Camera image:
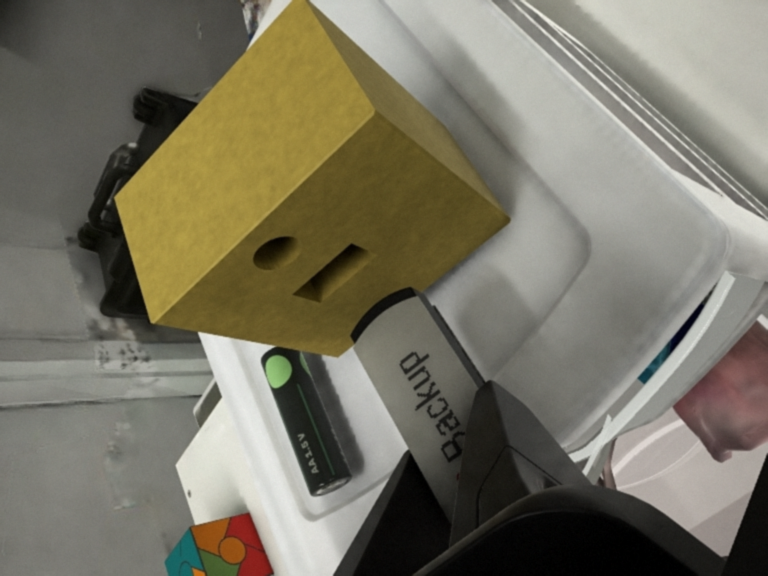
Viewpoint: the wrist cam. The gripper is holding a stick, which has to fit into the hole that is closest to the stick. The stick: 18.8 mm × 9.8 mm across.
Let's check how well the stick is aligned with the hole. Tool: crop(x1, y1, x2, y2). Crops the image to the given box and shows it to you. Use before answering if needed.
crop(170, 160, 510, 500)
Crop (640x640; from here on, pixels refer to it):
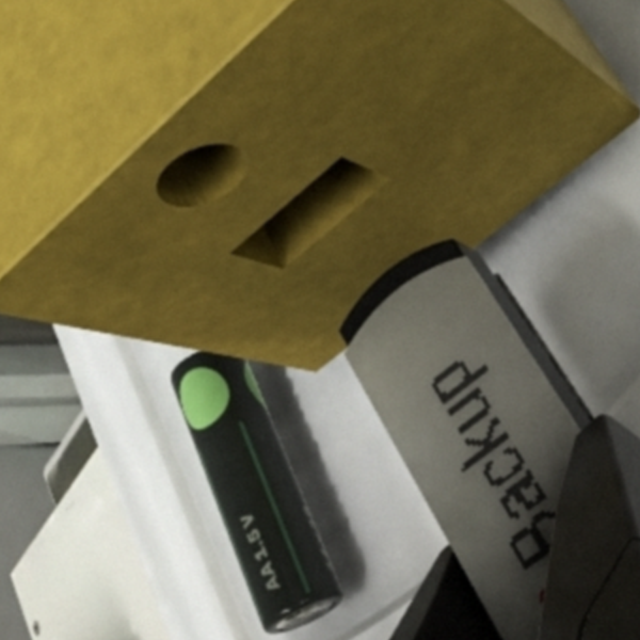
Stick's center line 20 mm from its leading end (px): [483, 412]
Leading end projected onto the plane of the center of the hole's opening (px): [356, 192]

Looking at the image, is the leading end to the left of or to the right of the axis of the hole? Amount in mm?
7 mm right

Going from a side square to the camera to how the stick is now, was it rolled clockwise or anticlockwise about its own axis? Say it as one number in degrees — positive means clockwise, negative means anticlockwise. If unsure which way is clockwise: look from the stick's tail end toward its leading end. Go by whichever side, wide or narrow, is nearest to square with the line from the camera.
-17
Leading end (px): [401, 277]

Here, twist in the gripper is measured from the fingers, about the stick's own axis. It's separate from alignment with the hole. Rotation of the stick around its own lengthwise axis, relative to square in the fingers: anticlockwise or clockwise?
Clockwise
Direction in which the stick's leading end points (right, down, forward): [-0.47, -0.75, 0.47]
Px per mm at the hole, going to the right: 7.9
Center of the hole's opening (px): [310, 215]

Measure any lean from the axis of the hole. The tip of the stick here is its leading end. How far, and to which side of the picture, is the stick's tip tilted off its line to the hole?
3° to the left
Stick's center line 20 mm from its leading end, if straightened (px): [474, 417]
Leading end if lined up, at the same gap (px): [353, 302]

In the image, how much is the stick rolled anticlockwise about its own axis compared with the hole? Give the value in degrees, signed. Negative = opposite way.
-5

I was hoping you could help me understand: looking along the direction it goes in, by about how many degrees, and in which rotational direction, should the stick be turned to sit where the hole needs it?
5° counterclockwise
